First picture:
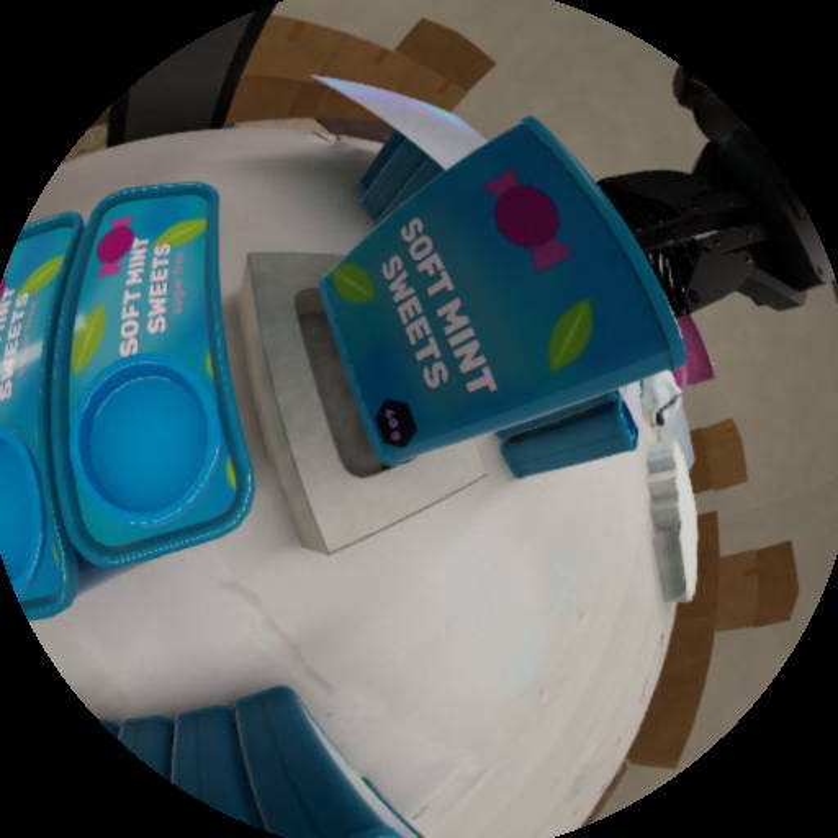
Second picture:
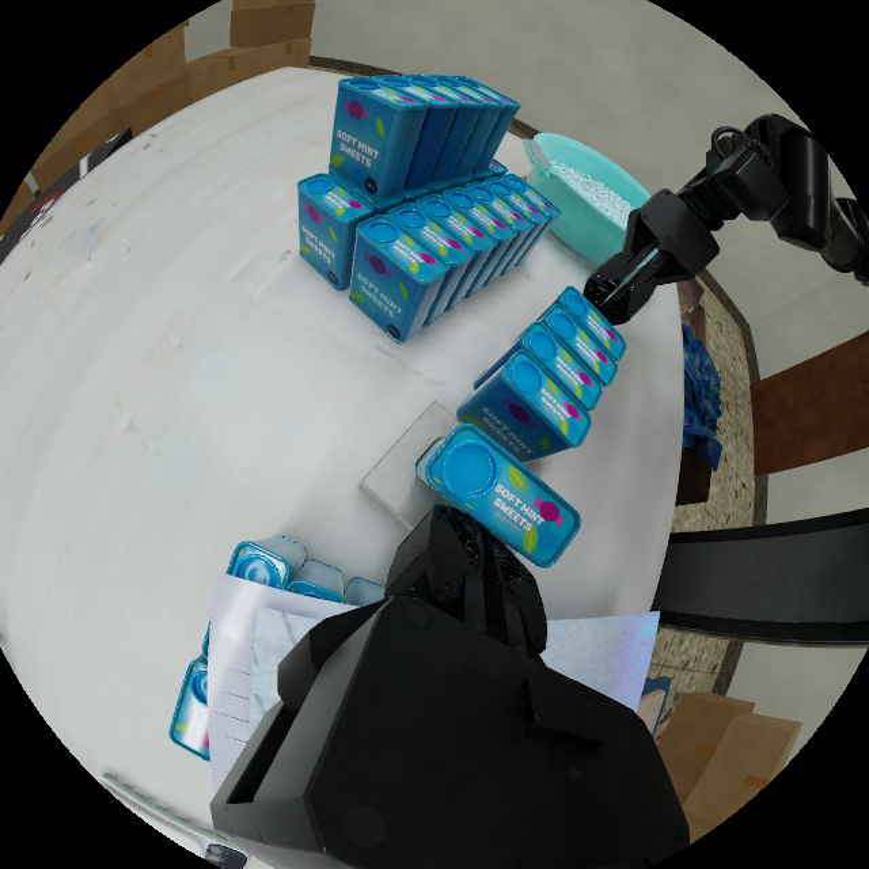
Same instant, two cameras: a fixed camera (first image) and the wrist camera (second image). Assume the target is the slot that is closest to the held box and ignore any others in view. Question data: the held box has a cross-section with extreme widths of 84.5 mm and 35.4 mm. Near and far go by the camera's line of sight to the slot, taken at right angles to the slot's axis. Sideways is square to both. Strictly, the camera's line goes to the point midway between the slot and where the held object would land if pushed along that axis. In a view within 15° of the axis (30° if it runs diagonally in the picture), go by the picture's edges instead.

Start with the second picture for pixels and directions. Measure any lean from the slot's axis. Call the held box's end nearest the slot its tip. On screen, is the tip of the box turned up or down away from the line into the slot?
up
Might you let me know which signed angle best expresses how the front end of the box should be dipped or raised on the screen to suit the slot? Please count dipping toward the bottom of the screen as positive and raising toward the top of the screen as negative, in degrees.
+6°
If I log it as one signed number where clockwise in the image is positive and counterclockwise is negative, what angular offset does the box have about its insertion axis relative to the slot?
-3°
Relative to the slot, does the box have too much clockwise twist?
No.
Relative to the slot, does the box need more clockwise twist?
Yes.
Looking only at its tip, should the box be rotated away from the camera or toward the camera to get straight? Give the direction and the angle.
Toward the camera, 12°
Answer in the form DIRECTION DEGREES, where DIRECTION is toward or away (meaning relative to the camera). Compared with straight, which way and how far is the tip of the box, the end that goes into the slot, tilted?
away 12
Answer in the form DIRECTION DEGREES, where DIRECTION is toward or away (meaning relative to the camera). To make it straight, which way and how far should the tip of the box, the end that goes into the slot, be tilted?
toward 12
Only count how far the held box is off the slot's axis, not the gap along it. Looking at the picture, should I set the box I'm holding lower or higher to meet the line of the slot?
higher
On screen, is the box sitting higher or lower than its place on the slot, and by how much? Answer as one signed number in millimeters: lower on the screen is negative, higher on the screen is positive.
-1.5 mm
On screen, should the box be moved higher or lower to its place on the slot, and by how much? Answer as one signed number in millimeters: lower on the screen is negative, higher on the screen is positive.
+1.5 mm
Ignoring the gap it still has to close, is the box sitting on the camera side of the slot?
Yes
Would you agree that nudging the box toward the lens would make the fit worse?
Yes
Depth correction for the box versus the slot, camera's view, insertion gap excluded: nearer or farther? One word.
farther
